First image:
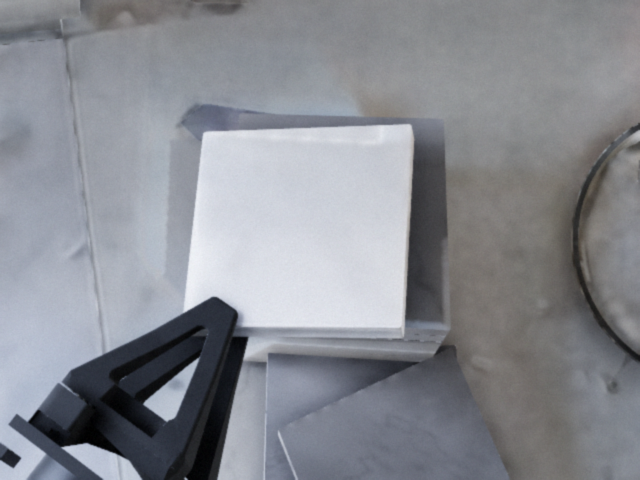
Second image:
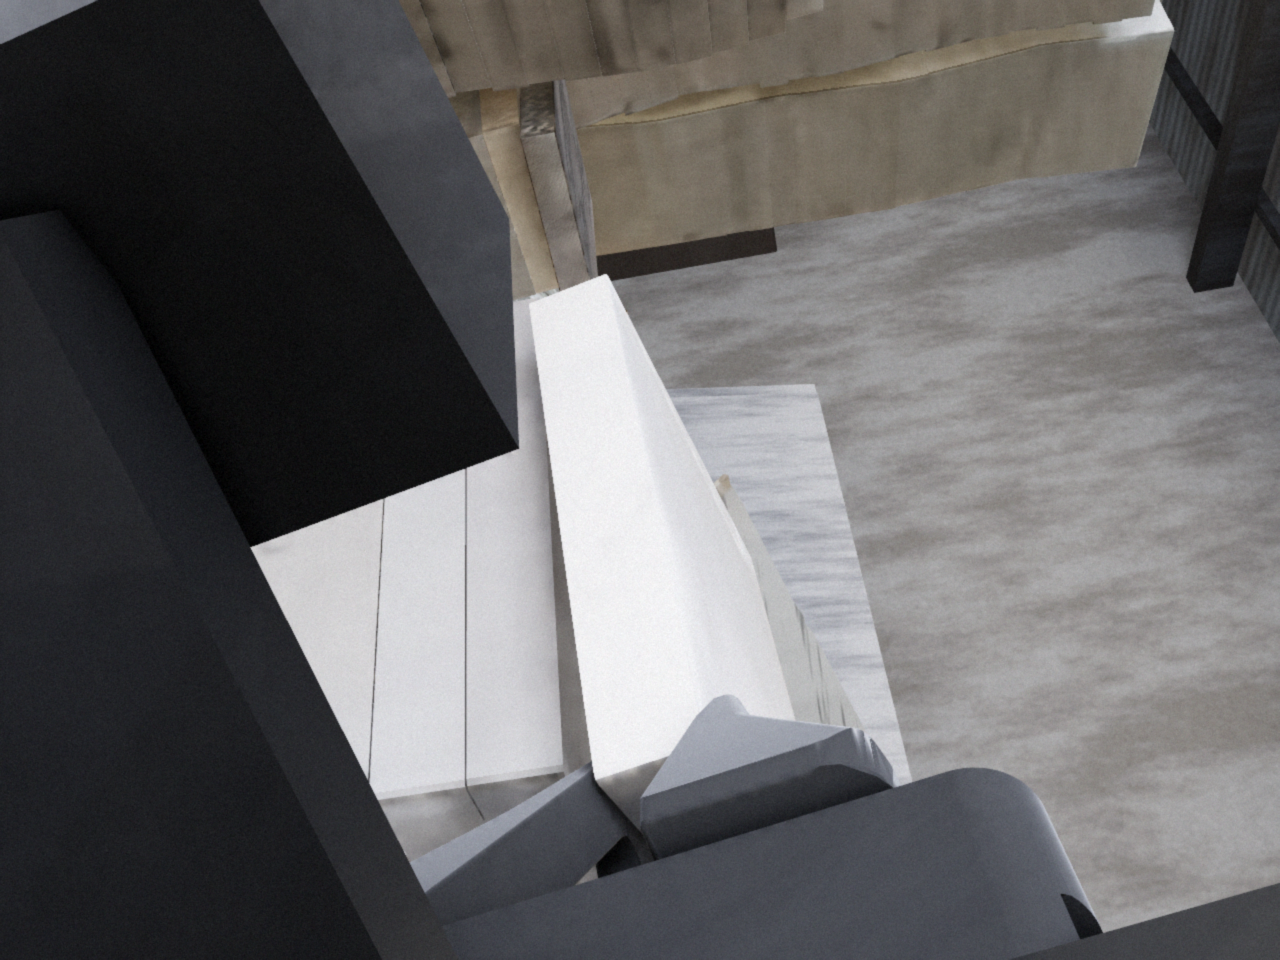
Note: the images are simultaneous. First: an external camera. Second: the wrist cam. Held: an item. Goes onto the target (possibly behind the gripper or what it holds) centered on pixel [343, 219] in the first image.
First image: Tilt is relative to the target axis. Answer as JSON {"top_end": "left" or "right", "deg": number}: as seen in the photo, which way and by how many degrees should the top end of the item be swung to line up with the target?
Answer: {"top_end": "right", "deg": 11}

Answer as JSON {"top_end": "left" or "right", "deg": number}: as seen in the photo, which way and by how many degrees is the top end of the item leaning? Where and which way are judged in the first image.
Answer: {"top_end": "left", "deg": 11}

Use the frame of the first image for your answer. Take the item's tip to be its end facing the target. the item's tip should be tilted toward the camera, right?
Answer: no

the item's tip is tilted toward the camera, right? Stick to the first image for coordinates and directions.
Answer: yes

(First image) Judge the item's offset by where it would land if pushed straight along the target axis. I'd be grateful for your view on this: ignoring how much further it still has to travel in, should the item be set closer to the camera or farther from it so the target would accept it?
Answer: farther

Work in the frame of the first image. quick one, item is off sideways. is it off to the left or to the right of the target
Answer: to the left

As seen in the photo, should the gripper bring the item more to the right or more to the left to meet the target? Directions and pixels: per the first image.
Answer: It should bring it more to the right.
